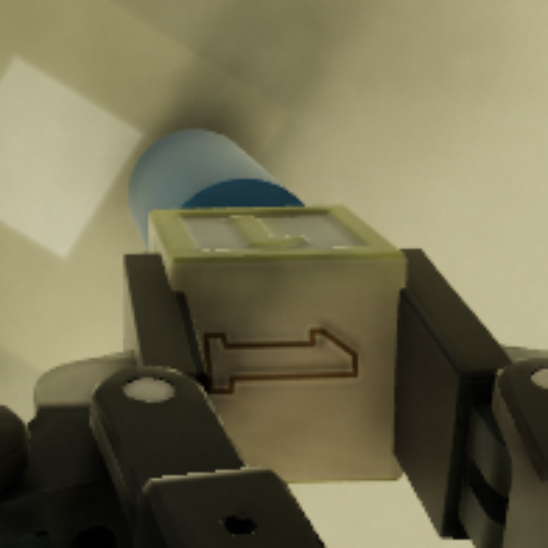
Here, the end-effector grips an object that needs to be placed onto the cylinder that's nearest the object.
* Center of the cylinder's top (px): (242, 259)
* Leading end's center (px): (248, 306)
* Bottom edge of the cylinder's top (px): (238, 338)
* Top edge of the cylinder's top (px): (245, 178)
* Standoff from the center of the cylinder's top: 34 mm
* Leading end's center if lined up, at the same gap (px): (284, 315)
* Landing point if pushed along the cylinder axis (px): (211, 250)
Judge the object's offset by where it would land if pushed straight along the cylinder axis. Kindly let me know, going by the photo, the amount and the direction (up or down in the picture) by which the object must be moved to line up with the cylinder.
Down, 2 mm
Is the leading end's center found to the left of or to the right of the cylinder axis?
Left
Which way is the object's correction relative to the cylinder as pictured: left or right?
Right
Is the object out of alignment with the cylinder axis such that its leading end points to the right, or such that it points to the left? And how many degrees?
Right, 1.0°
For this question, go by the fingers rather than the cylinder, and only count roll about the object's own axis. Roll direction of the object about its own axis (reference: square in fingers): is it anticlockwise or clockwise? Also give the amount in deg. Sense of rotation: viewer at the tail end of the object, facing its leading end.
Anticlockwise, 1.2°
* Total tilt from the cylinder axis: 1.9°
